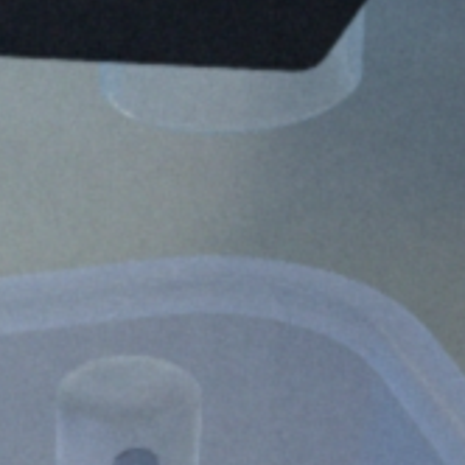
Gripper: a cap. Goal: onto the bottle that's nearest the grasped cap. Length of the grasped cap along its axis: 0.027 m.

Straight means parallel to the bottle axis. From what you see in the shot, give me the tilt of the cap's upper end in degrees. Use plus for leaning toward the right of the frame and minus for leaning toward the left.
-2°

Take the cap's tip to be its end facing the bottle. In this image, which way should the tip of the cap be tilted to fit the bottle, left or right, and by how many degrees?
Left, 2 degrees

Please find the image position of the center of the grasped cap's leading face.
[228, 83]

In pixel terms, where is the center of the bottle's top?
[129, 386]

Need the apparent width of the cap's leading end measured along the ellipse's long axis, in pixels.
260

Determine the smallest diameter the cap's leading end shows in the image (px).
100

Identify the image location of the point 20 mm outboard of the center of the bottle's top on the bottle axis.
[133, 197]

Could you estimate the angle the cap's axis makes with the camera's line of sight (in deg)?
67

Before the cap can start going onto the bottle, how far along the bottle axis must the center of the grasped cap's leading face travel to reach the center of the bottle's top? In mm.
30.6 mm

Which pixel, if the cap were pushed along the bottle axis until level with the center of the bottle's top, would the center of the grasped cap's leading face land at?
[214, 385]

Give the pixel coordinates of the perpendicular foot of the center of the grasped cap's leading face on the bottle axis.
[135, 87]

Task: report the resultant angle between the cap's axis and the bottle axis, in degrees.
3
